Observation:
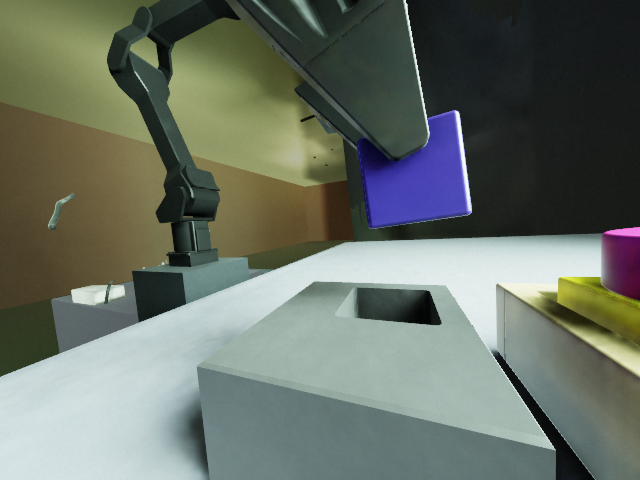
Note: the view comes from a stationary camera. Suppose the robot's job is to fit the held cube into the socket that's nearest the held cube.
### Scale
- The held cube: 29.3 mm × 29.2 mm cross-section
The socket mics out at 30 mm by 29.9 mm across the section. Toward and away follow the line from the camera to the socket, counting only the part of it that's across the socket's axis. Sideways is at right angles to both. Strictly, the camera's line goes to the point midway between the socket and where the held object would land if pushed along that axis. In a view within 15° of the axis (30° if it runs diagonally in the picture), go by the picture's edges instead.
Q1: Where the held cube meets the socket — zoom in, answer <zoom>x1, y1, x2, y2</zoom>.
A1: <zoom>290, 80, 570, 360</zoom>
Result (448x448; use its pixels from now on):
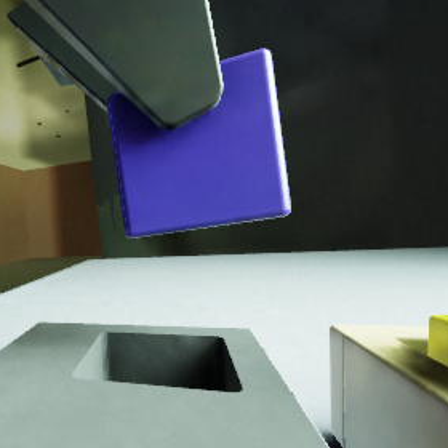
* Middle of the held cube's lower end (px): (199, 228)
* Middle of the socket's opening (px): (154, 354)
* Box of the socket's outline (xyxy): [69, 331, 245, 393]
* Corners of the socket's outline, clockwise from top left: (101, 331), (223, 336), (245, 393), (69, 377)
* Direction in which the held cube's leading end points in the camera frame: [0.14, 0.99, 0.02]
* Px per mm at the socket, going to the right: 4.8
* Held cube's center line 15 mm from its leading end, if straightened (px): (196, 160)
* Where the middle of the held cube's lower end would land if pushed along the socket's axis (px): (203, 343)

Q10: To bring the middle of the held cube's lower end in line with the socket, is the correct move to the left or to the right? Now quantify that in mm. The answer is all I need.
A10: 10 mm left

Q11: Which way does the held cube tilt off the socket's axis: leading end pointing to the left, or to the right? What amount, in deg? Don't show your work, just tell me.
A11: 5° right

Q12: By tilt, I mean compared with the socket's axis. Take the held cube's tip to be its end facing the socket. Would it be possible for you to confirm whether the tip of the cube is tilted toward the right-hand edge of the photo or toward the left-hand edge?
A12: It is tilted toward the right-hand edge.

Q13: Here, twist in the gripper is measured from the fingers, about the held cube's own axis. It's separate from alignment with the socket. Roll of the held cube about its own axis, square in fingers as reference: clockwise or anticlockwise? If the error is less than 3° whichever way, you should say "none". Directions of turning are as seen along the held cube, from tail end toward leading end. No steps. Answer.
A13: none

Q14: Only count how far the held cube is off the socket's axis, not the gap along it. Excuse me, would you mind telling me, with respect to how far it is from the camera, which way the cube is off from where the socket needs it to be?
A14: Too far from the camera

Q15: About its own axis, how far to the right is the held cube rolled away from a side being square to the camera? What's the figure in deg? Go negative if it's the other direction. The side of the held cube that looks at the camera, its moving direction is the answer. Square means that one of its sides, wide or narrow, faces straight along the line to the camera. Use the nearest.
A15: 2

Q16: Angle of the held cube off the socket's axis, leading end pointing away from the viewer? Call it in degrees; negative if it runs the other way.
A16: -1
